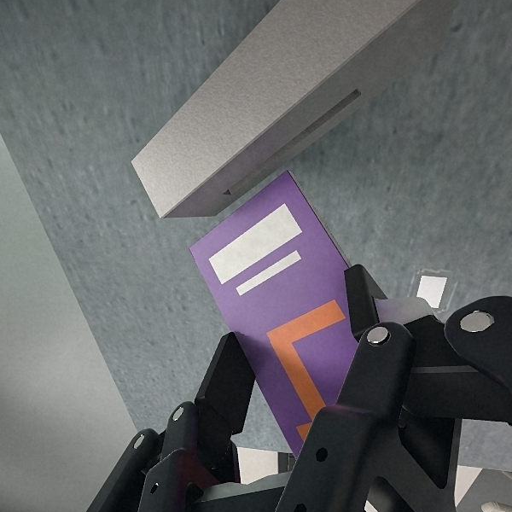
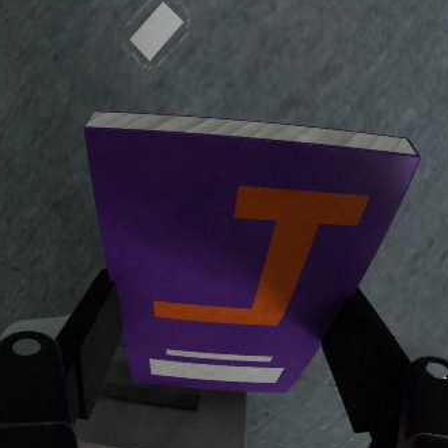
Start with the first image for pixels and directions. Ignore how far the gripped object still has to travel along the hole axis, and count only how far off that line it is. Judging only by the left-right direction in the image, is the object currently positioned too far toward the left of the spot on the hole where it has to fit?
Yes

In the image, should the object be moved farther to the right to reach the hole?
Yes

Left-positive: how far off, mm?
31.0 mm

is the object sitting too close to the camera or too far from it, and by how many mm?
too far from the camera, 17.1 mm

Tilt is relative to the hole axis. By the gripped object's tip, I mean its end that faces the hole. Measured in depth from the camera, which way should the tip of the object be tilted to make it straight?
Toward the camera

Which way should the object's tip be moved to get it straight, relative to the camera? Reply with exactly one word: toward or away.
toward

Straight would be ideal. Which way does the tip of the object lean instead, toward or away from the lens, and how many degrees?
Away from the lens, 5°
